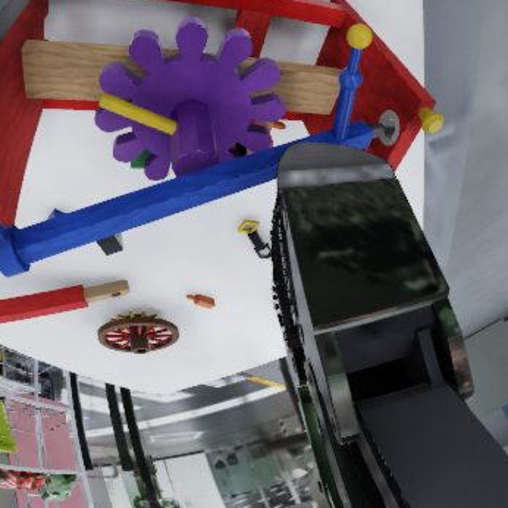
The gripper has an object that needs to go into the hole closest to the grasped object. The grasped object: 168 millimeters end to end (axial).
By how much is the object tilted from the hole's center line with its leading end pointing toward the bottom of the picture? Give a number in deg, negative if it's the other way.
-16.9

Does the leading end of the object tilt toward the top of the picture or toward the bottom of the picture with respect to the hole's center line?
Up

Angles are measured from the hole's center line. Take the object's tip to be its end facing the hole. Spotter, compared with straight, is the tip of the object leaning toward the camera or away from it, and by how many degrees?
Away from the camera, 1.6°

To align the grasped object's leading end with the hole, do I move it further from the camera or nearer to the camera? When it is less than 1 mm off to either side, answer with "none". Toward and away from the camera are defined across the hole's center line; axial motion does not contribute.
none
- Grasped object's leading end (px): (381, 127)
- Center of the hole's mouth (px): (388, 127)
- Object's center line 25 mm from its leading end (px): (330, 144)
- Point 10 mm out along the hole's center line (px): (369, 126)
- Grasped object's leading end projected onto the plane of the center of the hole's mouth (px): (389, 128)
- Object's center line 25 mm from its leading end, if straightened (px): (328, 125)
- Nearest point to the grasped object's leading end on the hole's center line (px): (381, 127)
